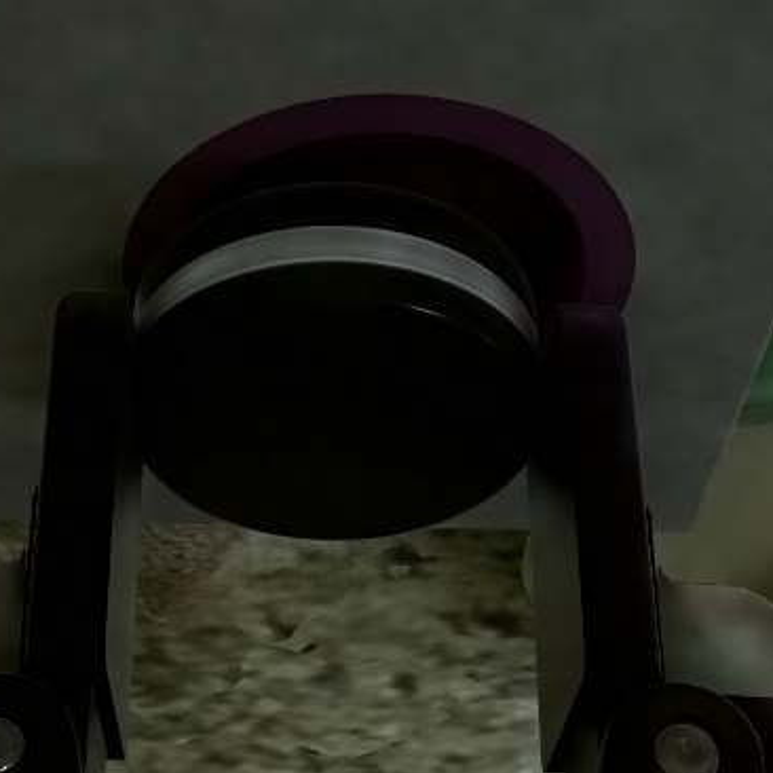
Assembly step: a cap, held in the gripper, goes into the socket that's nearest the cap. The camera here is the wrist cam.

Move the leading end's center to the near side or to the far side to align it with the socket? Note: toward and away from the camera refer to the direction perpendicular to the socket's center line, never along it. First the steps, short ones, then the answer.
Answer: Leading end at [335, 319], socket at [378, 282]
Gap along the axis ≈ 2.4 mm
Pushed straight in, it lands at [335, 300]
Its miss has a component of 16.8 px to the far side
Scale that way ≈ 6.44 px/mm
Offset = 16.8 / 6.44 = 2.6 mm
So: near side
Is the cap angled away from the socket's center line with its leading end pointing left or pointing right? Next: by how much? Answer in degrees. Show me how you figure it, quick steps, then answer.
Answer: Leading end at [335, 319]
10 mm back along its center line: [334, 398]
If it were straight, that would be at [335, 399]
The difference has a component of 1.1 px left
At about 10.36 px/mm, that's 1.1 / 10.36 = 0.1 mm
Its back end leans asin(0.1 / 10) = 1° that way, so its leading end points right
So: right, 1°
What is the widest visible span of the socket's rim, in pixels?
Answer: 416 px
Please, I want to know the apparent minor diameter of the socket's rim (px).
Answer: 271 px
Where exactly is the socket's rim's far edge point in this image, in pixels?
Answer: [379, 405]
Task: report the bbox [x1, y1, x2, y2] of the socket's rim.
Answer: [170, 133, 586, 405]
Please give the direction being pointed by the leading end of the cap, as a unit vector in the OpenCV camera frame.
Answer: [0.00, -0.77, 0.64]
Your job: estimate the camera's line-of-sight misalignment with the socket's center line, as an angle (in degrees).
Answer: 49°
